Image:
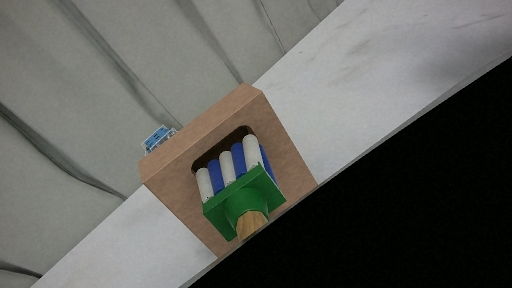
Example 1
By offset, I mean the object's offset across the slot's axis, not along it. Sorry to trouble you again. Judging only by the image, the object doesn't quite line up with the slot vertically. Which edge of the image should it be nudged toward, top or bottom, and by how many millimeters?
Top, 2 mm
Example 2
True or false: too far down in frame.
True
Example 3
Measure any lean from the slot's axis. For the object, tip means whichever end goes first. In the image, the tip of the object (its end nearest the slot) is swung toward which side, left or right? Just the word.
right
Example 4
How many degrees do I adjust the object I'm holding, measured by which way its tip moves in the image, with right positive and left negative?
-12°
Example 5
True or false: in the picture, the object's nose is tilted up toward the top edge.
False
